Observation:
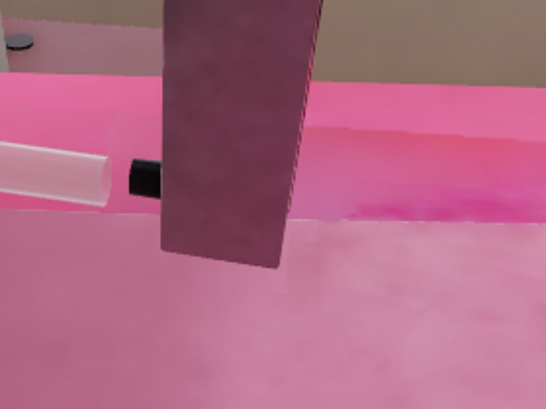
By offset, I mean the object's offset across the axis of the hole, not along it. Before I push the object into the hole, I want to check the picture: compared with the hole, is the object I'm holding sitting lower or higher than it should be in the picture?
higher

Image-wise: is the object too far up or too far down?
Too far up

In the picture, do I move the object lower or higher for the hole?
Move it lower in the picture.
